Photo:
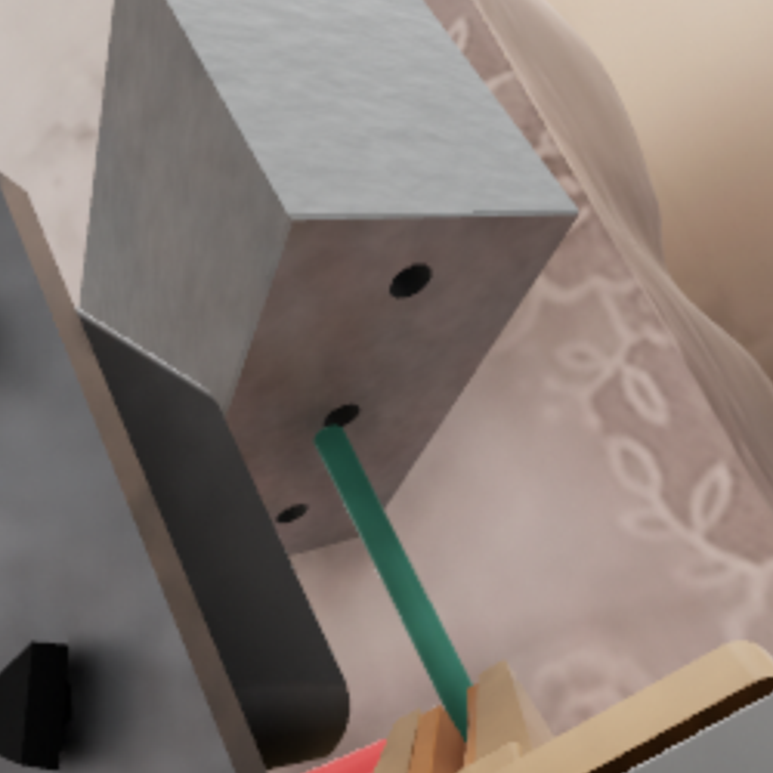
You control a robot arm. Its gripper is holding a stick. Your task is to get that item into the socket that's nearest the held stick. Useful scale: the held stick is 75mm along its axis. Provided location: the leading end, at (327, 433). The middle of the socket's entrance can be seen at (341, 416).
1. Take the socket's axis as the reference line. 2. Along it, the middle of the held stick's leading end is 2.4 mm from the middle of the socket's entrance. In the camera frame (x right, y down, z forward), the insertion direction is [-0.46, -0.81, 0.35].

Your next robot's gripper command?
Shift the stick 3.2 mm right and 1.9 mm to the far side. Then slide it straight in.
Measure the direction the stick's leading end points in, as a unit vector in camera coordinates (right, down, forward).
[-0.45, -0.83, 0.33]
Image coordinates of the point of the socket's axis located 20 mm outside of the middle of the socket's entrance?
(397, 521)
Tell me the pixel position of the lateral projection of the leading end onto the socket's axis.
(348, 428)
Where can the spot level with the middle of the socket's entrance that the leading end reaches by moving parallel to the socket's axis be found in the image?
(320, 420)
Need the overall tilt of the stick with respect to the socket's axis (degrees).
1.6°
